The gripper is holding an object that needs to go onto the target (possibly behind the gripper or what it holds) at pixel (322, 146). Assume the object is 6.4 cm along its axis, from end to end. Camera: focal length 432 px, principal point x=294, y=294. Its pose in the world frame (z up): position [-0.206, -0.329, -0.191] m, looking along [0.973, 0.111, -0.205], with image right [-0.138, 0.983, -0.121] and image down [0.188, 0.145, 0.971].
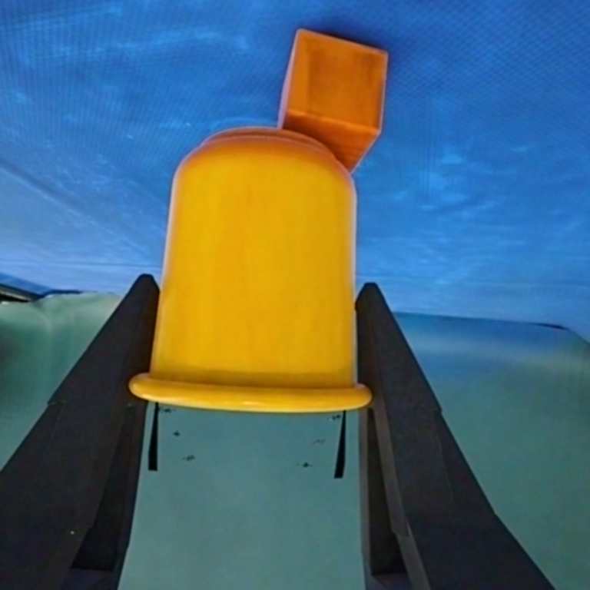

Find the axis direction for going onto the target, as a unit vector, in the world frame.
[0.00, 0.00, -1.00]
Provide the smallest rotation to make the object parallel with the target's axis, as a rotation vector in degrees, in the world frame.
[4, -3, 0]
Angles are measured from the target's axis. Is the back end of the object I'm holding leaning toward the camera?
No.
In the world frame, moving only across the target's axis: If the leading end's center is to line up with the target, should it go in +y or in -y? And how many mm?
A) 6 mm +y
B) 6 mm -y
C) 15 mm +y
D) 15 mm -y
C
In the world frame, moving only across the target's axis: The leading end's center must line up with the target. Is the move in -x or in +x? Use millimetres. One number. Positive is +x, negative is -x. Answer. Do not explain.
-1
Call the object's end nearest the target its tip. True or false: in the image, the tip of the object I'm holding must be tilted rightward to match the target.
True
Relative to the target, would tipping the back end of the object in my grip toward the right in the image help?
No
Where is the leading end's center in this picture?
x=268, y=162
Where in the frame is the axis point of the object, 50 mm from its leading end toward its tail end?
x=256, y=342
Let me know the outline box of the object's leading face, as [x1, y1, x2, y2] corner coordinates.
[198, 126, 336, 188]
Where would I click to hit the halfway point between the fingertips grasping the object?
x=259, y=302
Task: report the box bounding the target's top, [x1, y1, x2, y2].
[271, 110, 382, 175]
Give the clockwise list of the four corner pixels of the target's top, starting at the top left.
x=285, y=110, x=382, y=132, x=352, y=175, x=271, y=158
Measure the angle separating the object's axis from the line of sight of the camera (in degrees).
65 degrees
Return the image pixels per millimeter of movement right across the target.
3.5
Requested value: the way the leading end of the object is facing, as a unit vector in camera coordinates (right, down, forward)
[0.05, -0.99, 0.14]
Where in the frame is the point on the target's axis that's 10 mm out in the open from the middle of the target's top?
x=318, y=179
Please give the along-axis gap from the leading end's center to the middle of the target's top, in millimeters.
7 mm
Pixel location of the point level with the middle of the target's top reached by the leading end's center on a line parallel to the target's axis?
x=271, y=139
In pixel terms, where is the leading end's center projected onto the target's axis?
x=319, y=169
